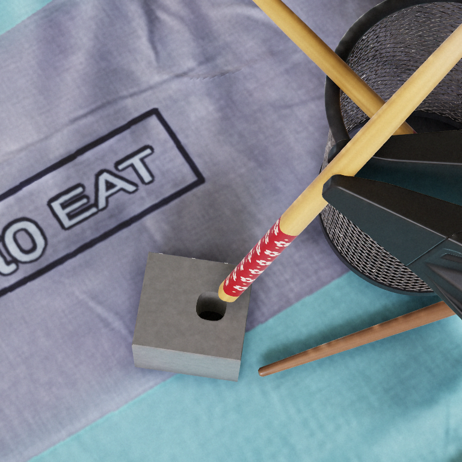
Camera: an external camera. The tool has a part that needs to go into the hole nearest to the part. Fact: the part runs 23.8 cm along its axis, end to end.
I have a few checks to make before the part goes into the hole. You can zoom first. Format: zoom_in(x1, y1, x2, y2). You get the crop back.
zoom_in(170, 250, 270, 350)
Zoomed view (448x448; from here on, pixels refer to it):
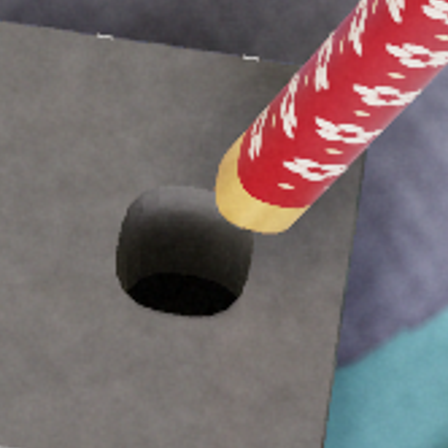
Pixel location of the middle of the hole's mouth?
(184, 250)
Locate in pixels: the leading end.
(256, 191)
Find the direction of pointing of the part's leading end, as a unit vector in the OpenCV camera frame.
[-0.24, 0.31, 0.92]
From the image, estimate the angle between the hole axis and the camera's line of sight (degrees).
18
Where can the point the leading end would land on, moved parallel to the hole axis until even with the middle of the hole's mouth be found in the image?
(253, 223)
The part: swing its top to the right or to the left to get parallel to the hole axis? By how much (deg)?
12° left
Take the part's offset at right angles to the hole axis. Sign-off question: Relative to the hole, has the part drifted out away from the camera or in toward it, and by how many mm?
Out away from the camera, 3.0 mm
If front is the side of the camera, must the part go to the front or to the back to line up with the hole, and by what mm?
To the front, 3.0 mm.
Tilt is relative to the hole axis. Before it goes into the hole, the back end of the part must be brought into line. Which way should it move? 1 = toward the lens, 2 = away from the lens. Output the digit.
2
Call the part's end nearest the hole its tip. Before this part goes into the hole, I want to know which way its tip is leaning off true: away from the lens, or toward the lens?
Away from the lens
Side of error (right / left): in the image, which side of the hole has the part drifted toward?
Right
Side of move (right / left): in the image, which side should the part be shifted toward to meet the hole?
Left
